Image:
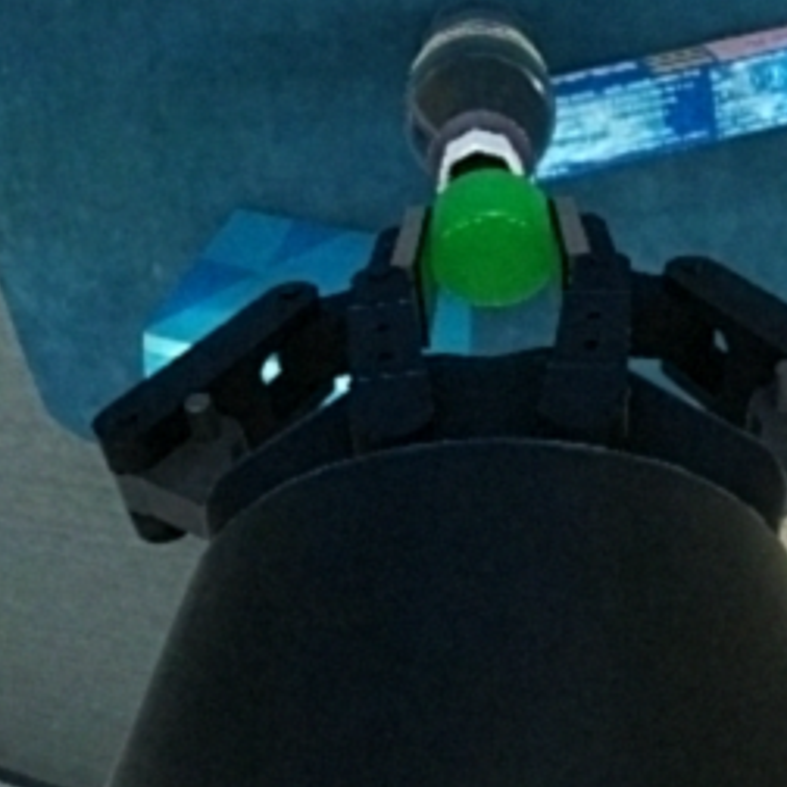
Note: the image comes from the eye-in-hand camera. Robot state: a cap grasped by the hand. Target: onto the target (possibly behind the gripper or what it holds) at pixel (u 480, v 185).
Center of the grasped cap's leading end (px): (490, 217)
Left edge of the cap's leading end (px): (432, 219)
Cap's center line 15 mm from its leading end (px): (492, 253)

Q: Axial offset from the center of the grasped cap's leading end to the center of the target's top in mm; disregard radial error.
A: Can't tell exactly from this far: about 5 to 28 mm. A closer look would settle it.
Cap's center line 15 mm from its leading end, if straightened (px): (491, 240)
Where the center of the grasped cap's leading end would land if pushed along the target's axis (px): (489, 185)

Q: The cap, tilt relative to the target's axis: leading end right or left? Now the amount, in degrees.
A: Left, 0.4°

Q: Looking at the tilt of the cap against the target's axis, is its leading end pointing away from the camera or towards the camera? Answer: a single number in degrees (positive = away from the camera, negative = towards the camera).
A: -14.8

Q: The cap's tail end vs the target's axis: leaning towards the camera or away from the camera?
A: Away

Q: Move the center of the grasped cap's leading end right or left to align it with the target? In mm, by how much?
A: Left, 2 mm

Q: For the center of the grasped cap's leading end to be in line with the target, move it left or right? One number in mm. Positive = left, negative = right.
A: 2
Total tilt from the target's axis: 14.8°
